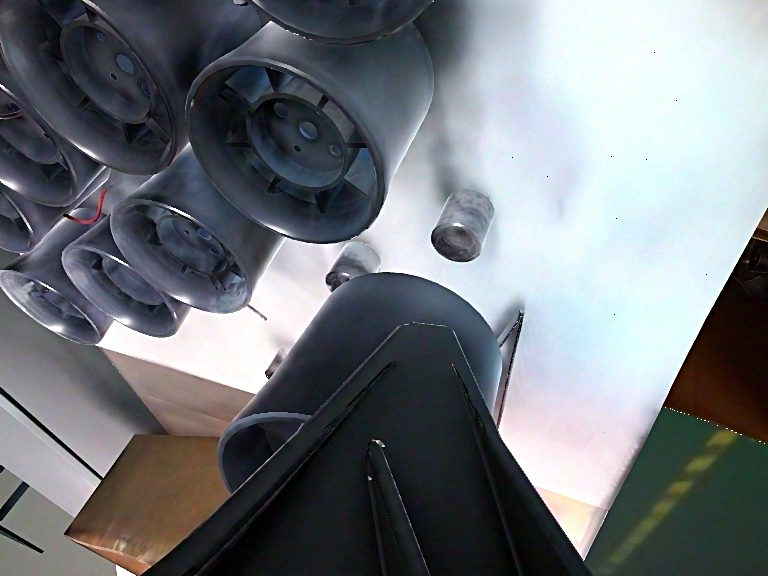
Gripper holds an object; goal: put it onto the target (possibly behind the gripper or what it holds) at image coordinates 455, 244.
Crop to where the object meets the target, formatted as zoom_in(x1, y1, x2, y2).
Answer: zoom_in(230, 90, 610, 470)
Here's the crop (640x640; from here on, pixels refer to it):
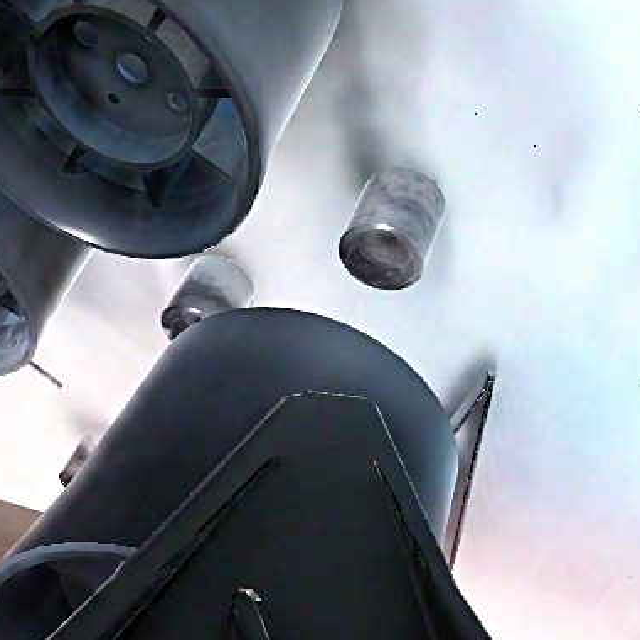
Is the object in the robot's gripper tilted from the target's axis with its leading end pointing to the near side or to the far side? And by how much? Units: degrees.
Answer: far side, 11.1°
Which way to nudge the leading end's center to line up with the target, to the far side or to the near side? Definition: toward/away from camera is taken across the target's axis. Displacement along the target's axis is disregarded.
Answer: far side
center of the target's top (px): (379, 259)
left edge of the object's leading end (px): (153, 374)
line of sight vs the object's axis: 46.2°
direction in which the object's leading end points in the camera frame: [0.32, -0.58, 0.75]
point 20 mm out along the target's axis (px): (349, 330)
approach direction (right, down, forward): [0.36, -0.71, 0.61]
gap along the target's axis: 49 mm
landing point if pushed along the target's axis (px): (381, 242)
